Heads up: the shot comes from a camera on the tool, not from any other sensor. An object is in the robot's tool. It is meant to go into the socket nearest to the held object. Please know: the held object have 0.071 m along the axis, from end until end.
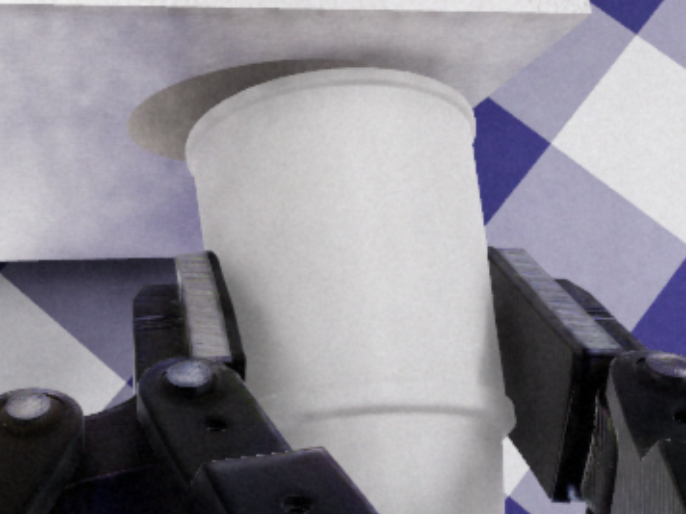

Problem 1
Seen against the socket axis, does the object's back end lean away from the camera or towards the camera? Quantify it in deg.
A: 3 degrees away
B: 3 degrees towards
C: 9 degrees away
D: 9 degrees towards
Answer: D
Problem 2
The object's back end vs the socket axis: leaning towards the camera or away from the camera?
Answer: towards
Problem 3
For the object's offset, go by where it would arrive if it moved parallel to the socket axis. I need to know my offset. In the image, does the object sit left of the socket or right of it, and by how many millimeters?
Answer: Right of it, 8.4 mm
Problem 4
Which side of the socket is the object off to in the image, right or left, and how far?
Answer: Right, 8.4 mm
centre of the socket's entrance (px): [271, 118]
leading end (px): [327, 140]
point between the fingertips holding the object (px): [339, 297]
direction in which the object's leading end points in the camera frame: [-0.02, -0.91, 0.42]
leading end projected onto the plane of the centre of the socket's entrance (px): [323, 110]
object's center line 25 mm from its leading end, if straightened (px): [346, 290]
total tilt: 9 degrees
